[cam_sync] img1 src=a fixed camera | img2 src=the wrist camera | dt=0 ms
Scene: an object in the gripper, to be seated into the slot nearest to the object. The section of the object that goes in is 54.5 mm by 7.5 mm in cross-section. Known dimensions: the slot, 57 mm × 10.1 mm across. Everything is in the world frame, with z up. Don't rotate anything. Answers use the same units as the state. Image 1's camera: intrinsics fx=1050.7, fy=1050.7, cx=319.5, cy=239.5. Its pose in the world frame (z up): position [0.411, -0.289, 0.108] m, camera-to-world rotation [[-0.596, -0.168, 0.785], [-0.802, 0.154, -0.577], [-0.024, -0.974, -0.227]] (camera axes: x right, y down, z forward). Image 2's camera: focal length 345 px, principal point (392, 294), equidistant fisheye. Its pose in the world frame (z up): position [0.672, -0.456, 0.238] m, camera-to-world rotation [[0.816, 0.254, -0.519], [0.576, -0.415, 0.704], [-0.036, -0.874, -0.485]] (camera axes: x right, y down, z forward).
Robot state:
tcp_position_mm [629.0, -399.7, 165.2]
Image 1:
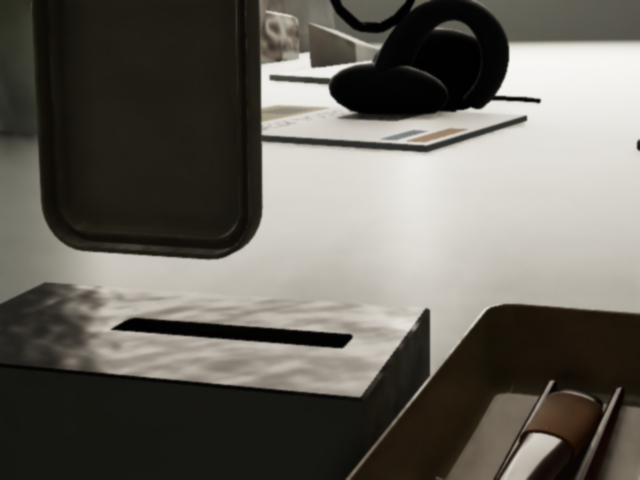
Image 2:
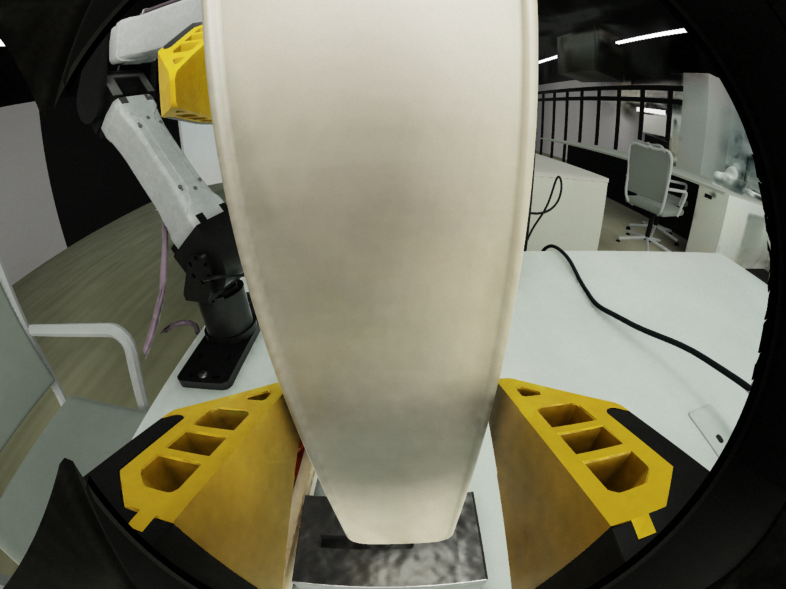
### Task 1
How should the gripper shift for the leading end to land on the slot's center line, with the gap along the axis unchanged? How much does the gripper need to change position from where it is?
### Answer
[-19.3, -8.8, 0.0]
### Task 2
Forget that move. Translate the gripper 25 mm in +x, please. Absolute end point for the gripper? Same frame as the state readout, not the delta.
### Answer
[654.0, -399.7, 165.2]
